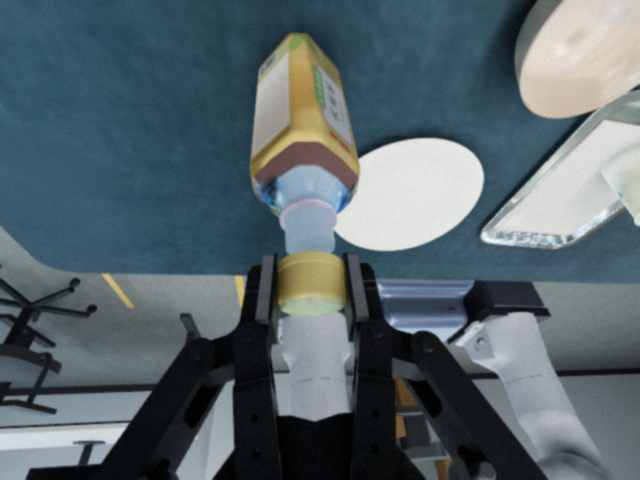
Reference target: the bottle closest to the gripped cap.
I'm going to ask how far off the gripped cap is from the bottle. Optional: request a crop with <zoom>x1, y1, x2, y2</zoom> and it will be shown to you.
<zoom>230, 180, 390, 340</zoom>
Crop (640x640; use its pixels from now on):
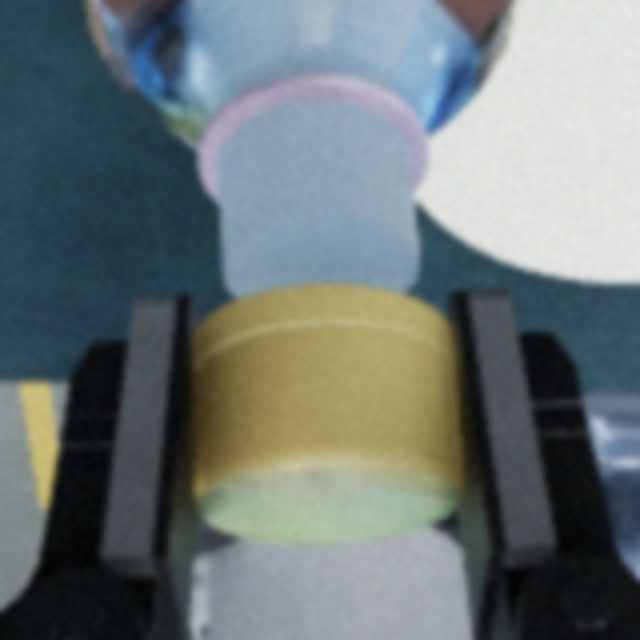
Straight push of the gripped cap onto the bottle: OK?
Not yet. Tilt the gripped cap's tail end 8° to the near side, pivoting on its leading end. Shift the gripped cap 9 mm to the far side. Then slide it straight on.
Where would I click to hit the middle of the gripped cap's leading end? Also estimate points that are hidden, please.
(322,343)
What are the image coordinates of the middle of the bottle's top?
(321,271)
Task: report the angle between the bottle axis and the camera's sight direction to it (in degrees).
54°
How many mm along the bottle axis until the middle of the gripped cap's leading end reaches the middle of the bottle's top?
18 mm
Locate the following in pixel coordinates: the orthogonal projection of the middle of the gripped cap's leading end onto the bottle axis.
(327,381)
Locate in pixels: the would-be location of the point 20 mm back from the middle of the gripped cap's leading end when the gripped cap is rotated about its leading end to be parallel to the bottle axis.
(329,491)
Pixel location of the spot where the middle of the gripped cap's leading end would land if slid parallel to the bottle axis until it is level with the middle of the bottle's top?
(316,230)
